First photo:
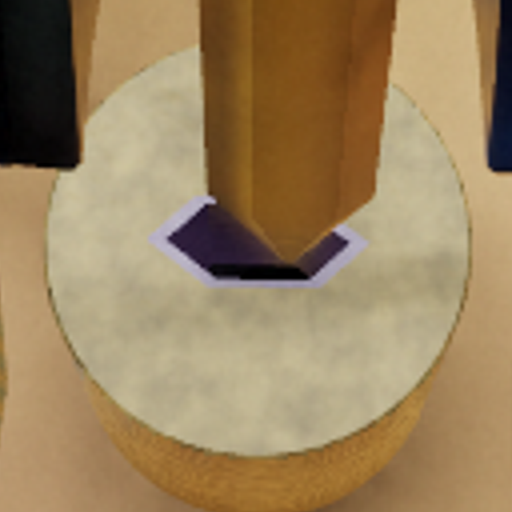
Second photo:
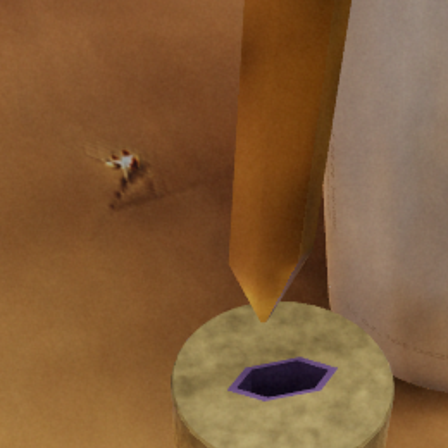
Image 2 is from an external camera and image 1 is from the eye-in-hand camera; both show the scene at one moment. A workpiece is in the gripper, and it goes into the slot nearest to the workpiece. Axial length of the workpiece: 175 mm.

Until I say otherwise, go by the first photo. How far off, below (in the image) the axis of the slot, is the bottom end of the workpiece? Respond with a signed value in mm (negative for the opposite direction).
3.3

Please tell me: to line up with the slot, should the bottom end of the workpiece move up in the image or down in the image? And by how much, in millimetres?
up, 3.3 mm

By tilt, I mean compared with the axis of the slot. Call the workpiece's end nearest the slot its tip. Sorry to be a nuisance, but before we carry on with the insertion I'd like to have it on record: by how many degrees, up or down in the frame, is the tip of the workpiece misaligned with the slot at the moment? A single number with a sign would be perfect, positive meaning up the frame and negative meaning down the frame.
-8°

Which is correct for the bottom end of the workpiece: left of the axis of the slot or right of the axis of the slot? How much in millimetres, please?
right, 2.4 mm

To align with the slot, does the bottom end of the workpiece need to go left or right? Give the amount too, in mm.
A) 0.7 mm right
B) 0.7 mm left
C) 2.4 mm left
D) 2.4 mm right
C
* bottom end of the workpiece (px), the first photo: [288, 260]
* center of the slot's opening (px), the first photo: [257, 242]
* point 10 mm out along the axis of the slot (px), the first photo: [257, 218]
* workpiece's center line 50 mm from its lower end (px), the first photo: [297, 10]
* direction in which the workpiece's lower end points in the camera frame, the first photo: [-0.02, 0.41, 0.91]
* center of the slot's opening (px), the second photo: [282, 378]
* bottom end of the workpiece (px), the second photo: [263, 321]
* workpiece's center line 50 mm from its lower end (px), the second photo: [292, 58]
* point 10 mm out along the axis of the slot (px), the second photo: [285, 334]
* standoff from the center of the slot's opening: 10.1 mm
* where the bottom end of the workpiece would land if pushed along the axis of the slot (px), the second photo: [262, 366]
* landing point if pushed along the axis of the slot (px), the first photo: [287, 282]
